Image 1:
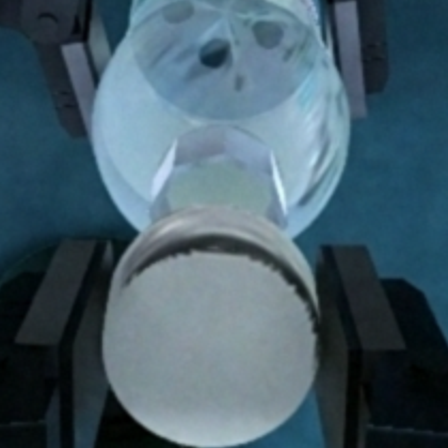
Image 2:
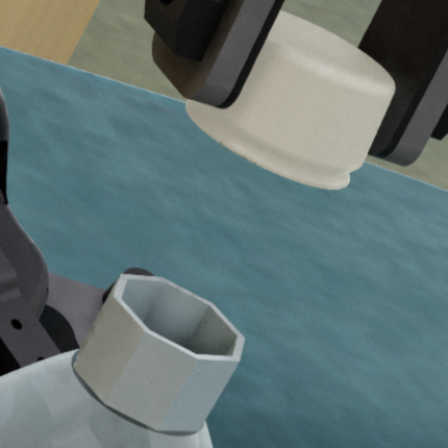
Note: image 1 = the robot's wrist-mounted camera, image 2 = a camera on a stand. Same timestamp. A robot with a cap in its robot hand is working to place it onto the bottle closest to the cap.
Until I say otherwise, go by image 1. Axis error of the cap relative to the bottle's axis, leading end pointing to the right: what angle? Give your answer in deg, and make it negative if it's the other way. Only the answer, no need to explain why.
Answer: -1
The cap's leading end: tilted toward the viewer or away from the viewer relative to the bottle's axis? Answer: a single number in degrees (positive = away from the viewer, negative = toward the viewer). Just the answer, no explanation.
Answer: 6
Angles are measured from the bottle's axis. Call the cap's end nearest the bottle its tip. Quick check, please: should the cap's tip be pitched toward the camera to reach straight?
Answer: Yes
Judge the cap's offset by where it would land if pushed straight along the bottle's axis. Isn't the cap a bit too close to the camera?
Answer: Yes
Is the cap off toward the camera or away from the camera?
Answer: toward the camera
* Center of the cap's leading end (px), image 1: [213, 296]
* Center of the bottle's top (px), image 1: [218, 218]
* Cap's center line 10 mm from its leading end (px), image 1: [212, 323]
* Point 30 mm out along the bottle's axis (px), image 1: [214, 299]
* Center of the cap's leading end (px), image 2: [266, 144]
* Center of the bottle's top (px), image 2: [180, 317]
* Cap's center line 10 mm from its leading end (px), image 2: [292, 92]
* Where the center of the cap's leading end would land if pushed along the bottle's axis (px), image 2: [174, 308]
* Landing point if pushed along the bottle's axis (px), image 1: [217, 205]
